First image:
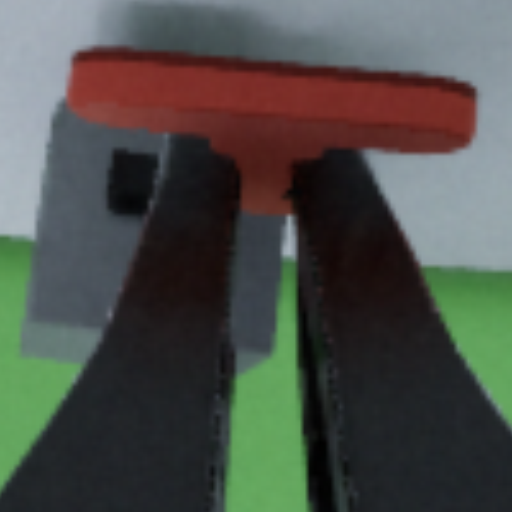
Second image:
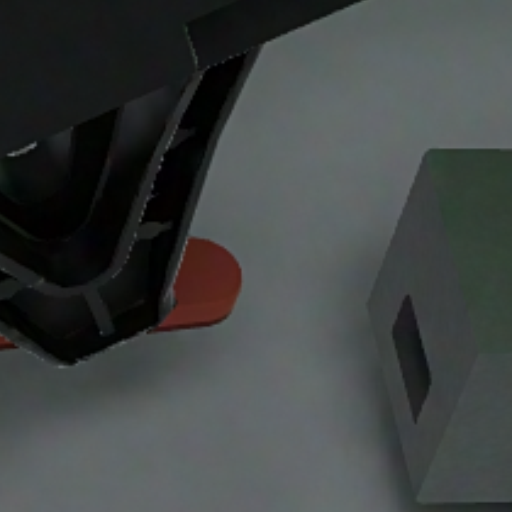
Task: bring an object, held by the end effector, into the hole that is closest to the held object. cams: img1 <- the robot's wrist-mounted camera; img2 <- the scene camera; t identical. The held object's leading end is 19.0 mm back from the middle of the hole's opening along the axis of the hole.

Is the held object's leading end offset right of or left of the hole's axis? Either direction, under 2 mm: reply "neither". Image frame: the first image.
Right

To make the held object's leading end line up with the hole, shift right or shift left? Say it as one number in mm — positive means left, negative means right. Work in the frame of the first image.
7.8

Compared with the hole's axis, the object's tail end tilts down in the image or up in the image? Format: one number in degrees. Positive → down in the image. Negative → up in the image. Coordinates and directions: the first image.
2

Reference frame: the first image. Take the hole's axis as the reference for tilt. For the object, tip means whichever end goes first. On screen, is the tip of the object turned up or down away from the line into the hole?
up

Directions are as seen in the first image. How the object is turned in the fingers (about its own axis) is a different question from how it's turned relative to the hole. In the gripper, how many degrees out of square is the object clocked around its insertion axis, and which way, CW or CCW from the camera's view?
5° CW

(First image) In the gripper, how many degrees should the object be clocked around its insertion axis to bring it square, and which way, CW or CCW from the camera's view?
5° CCW

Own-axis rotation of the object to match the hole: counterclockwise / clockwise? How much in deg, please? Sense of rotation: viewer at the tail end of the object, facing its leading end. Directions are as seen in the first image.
Clockwise, 1°

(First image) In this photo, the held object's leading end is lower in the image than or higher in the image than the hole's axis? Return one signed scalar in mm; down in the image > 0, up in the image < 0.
4.5

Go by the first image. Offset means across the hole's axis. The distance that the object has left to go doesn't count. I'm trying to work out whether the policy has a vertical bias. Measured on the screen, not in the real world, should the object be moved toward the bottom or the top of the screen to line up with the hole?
Top

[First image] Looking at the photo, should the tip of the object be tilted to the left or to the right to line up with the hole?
To the left.

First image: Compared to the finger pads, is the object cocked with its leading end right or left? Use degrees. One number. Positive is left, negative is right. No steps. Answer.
-1
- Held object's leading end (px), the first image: [263, 195]
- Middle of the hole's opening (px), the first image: [164, 188]
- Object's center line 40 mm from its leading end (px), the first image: [267, 100]
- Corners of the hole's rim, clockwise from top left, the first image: [112, 148], [223, 165], [216, 228], [104, 212]
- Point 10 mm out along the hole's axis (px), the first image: [176, 168]
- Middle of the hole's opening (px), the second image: [411, 356]
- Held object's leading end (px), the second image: [236, 275]
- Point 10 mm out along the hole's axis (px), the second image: [323, 357]
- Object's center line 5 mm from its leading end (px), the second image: [194, 280]
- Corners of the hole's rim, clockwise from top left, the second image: [408, 288], [432, 382], [414, 425], [391, 331]
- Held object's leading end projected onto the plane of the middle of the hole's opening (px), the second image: [404, 275]
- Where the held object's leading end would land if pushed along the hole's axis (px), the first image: [231, 230]

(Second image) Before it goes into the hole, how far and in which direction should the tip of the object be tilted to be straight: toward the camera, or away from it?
9° toward the camera

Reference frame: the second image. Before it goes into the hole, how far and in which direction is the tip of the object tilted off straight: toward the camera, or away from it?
9° away from the camera
